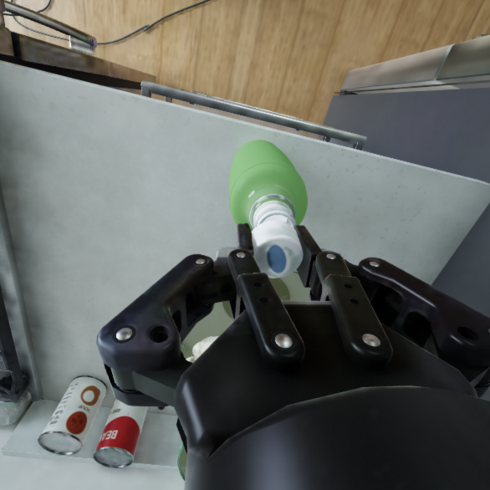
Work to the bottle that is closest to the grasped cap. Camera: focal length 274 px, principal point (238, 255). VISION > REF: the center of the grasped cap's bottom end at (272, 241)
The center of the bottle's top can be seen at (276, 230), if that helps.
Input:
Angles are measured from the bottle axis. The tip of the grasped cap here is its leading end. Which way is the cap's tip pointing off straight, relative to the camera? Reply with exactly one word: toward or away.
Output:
toward
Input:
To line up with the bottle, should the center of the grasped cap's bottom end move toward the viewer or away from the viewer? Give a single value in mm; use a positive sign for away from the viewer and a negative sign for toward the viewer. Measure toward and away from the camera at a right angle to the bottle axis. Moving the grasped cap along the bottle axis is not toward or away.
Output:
3.0
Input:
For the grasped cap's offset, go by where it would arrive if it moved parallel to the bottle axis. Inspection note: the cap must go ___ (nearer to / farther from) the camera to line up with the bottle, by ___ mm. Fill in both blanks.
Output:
Farther from, 3.0 mm
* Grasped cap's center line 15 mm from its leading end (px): (276, 257)
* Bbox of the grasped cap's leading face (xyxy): [247, 220, 297, 261]
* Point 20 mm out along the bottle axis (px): (280, 244)
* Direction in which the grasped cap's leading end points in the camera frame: [-0.04, -0.62, 0.78]
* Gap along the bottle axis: 19.4 mm
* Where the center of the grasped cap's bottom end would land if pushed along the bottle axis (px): (269, 228)
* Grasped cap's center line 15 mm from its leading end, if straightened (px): (275, 253)
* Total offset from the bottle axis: 5.1 mm
